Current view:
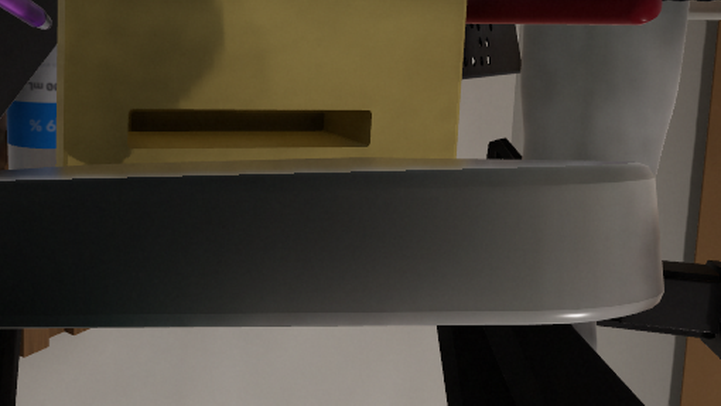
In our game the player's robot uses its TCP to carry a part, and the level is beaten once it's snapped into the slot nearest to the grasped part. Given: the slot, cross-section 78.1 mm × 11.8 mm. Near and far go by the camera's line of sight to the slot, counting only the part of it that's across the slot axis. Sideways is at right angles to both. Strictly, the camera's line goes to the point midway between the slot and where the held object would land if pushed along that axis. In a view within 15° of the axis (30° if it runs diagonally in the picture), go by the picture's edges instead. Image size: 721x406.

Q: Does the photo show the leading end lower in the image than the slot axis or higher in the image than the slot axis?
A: lower
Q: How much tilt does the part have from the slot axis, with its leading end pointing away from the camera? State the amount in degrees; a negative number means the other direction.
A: 20.2
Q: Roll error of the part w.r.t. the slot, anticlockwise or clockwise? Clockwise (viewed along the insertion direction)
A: anticlockwise
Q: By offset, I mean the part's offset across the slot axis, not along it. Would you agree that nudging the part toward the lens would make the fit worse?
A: Yes
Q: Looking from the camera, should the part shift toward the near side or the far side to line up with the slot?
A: Far side
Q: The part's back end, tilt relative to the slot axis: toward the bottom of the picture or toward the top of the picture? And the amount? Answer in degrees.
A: 0.2 deg up
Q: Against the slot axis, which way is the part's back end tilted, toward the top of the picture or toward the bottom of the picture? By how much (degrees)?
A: 0.2 deg up
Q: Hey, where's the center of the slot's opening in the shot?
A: [254, 128]
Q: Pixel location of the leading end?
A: [226, 180]
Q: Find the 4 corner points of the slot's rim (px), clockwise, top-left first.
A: [128, 109], [372, 110], [370, 147], [127, 149]
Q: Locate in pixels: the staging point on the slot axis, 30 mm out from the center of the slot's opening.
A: [290, 144]
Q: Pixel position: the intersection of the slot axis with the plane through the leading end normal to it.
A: [266, 134]
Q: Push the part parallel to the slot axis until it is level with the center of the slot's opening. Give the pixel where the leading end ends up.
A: [215, 172]
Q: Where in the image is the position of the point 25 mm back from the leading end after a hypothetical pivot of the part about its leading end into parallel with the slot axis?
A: [254, 200]
